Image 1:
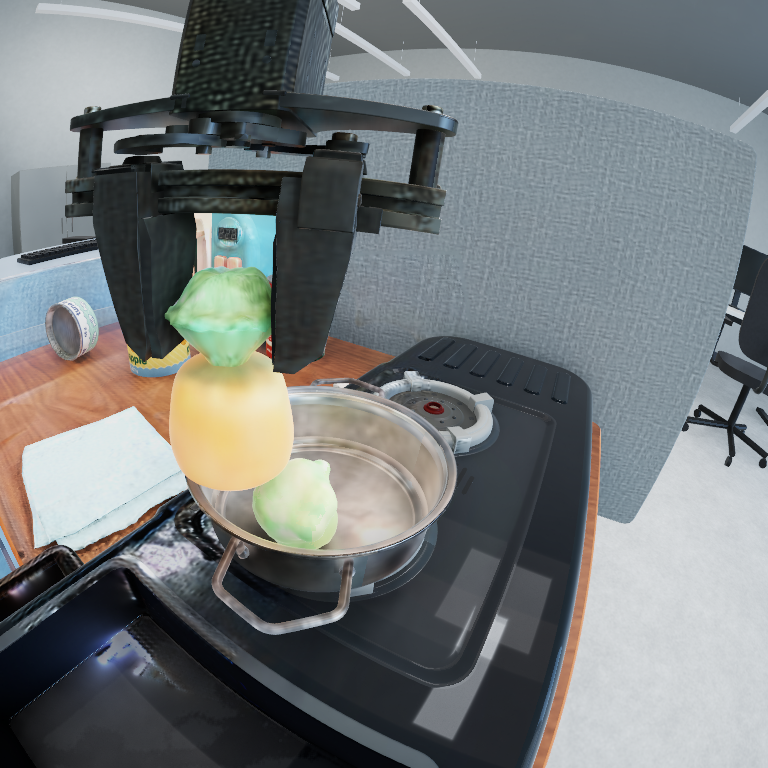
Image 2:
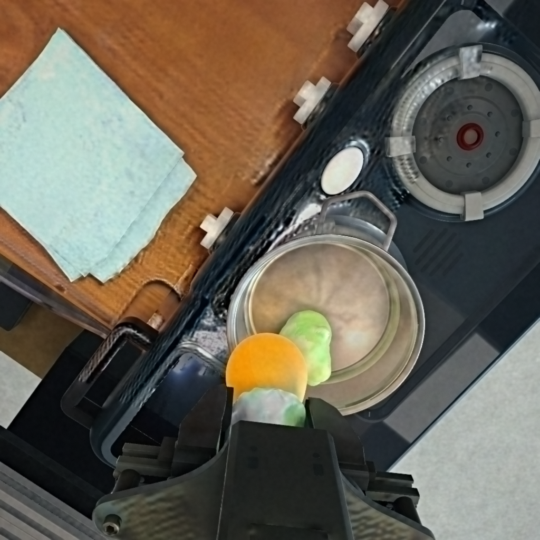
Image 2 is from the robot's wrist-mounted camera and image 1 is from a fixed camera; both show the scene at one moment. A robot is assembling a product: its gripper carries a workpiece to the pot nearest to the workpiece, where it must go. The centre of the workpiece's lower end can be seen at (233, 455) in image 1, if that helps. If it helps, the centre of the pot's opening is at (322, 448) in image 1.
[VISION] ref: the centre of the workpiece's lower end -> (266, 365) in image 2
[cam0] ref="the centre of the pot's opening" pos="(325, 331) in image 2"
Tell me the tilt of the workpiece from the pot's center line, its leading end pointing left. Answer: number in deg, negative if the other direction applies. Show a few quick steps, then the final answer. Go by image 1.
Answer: Leading end at (233, 455)
50 mm back along its center line: (227, 302)
If it were straight, that would be at (223, 301)
The difference has a component of 3.6 px right
At about 3.66 px/mm, that's 3.6 / 3.66 = 1.0 mm
Its rear end leans asin(1.0 / 50) = 1° that way, so its leading end points left
Answer: +1
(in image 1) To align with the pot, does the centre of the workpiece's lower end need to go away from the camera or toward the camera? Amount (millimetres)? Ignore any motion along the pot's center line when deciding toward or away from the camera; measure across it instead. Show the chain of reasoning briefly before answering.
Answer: Image 1: leading end at (233, 455), pot at (322, 448)
Image 2: leading end at (266, 365), pot at (325, 331)
Let g be the gap along the axis, d the offset away from image 1's camera, and s the offset to the right in image 1
s ≈ -30.6 mm
In image 1 it looks -3.8 mm out along the axis: 0.81 g + 0.58 d + 0.08 s = -3.8
In image 2 it looks 9.9 mm out along the axis: 0.41 g - 0.9 d + 0.17 s = 9.9
Solving: g = 7.8 mm, d = -13.2 mm
Answer: 13.2 mm away
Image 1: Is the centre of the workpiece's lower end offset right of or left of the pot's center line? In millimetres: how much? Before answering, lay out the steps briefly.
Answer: Leading end at (233, 455), pot at (322, 448)
Gap along the axis ≈ 7.6 mm
Pushed straight in, it lands at (235, 473)
Its miss has a component of 87.5 px left
Scale that way ≈ 2.86 px/mm
Offset = 87.5 / 2.86 = 30.6 mm
Answer: 30.6 mm left
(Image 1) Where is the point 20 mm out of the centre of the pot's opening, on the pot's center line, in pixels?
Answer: (324, 400)
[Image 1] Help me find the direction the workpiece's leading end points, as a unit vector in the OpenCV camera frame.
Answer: [-0.14, 0.88, 0.45]
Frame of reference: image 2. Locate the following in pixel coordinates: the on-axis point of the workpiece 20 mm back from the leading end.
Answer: (266, 386)
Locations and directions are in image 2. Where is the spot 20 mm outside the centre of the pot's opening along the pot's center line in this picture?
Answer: (329, 348)
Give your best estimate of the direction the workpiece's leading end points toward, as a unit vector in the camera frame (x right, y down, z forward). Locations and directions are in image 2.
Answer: [-0.01, -0.29, 0.96]
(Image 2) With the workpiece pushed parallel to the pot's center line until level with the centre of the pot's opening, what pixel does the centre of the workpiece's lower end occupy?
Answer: (266, 358)
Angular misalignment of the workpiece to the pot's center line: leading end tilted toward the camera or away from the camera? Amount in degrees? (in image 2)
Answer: 1° toward
